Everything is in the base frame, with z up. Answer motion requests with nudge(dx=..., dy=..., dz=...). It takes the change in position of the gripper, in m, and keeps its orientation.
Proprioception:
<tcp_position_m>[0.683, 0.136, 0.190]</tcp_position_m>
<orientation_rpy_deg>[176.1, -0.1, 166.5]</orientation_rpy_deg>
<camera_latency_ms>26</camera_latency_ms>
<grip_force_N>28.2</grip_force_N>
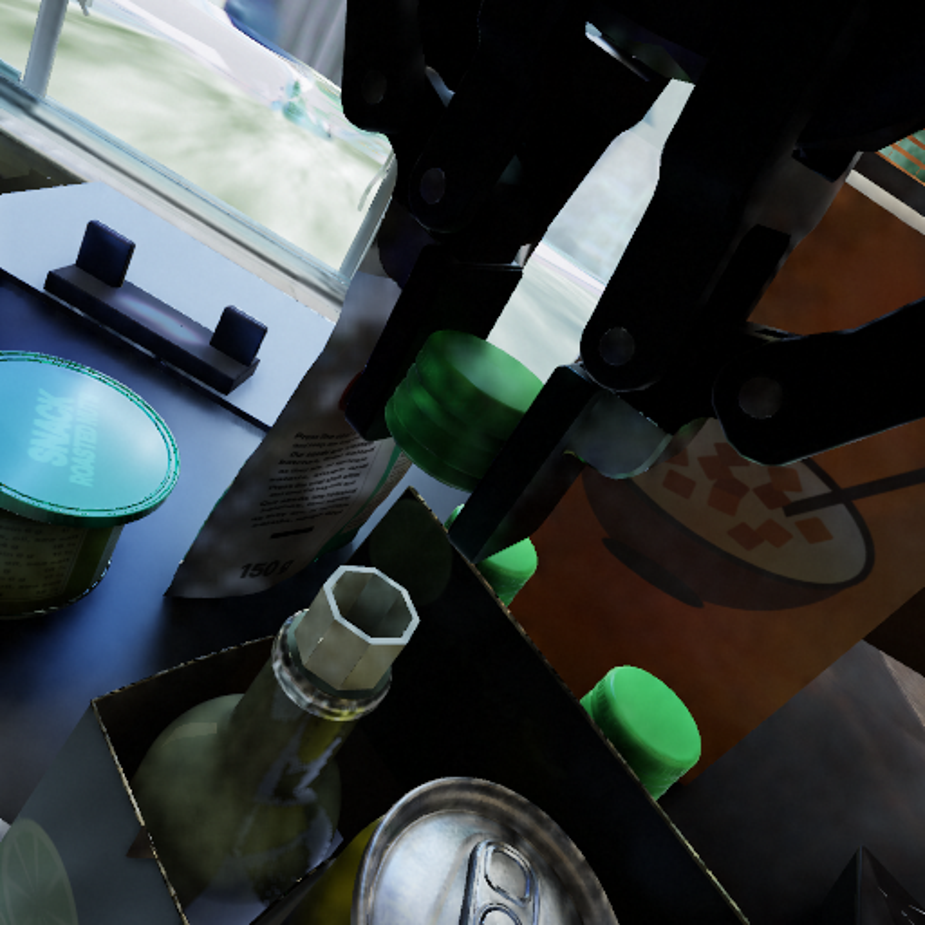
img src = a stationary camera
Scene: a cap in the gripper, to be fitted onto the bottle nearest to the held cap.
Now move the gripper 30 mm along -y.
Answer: nudge(dx=0.000, dy=-0.030, dz=0.000)
